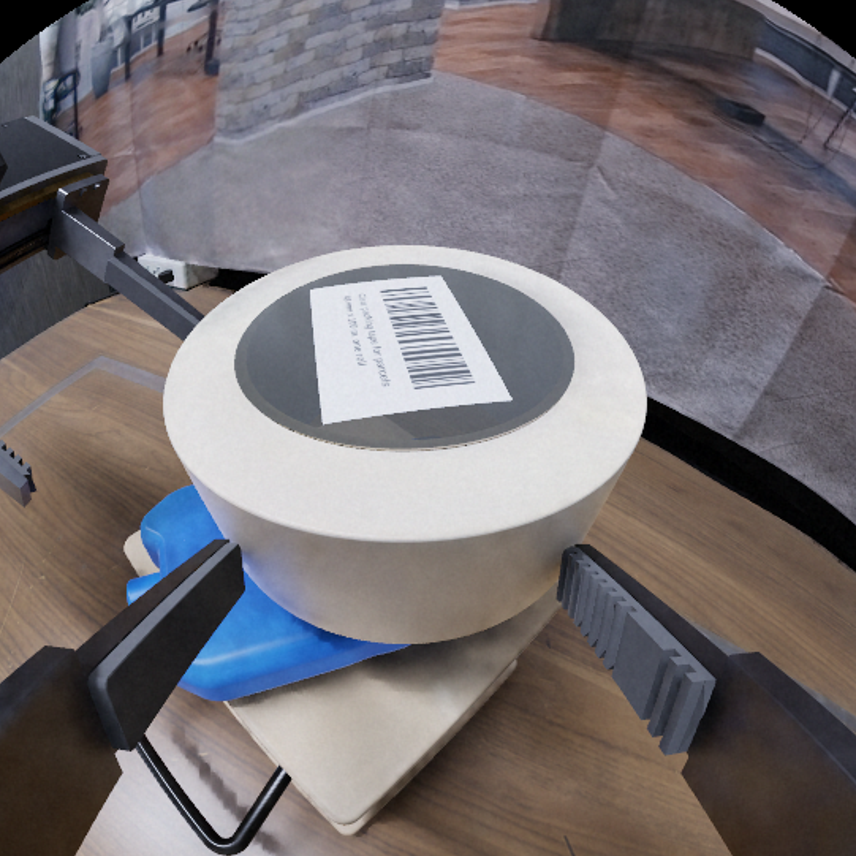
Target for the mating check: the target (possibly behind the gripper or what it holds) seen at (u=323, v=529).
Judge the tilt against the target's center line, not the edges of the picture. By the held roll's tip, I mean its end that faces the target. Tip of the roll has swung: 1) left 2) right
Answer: 2
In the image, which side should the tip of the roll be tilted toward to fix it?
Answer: Left
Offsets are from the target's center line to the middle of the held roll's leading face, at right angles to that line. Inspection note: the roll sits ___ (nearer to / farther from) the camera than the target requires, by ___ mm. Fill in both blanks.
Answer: Farther from, 6.7 mm
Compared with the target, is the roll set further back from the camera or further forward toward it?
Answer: Further back
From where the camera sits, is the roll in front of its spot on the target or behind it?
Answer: behind
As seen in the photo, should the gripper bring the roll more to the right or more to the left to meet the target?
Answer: It should bring it more to the left.
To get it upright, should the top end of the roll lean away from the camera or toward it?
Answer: away
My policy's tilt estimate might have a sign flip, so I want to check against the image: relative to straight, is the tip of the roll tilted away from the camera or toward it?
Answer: The tip is tilted away from the camera.
